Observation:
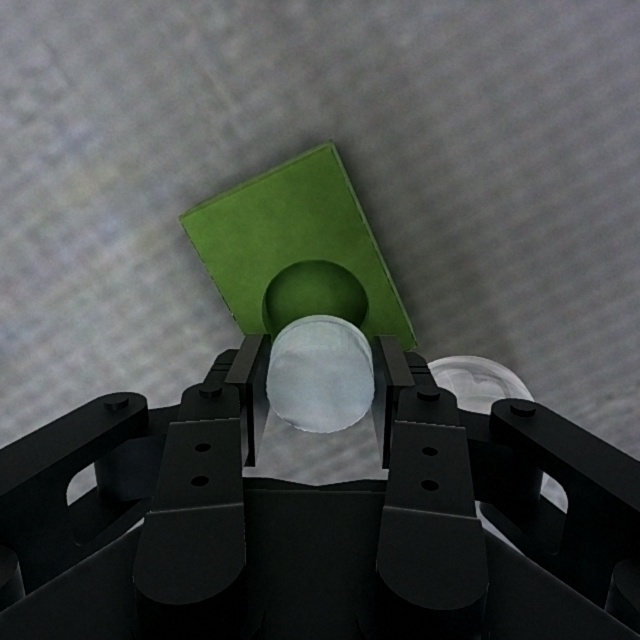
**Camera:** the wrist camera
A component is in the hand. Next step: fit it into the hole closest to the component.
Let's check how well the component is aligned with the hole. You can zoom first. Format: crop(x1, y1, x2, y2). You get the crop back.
crop(180, 170, 420, 410)
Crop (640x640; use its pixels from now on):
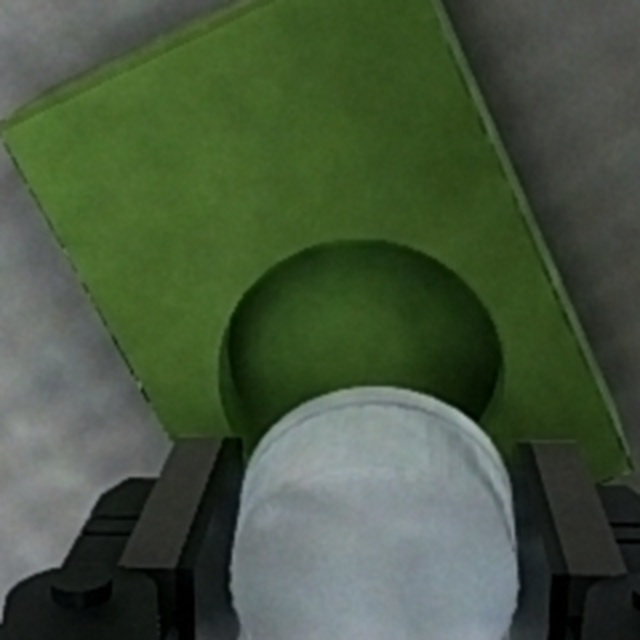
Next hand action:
Swing the component's tail end 6.0 deg toward the camera, pivoting on its leading end. Move the component 3.3 mm left and 6.7 mm toward the camera. Then push it straight in.
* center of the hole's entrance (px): [360, 380]
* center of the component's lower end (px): [376, 507]
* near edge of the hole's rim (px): [373, 239]
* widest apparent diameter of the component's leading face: 270 px
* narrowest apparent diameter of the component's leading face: 231 px
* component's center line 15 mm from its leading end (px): [372, 586]
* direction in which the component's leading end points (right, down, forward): [0.03, -0.48, 0.88]
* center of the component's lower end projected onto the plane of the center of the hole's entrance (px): [382, 432]
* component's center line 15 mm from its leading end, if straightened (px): [371, 573]
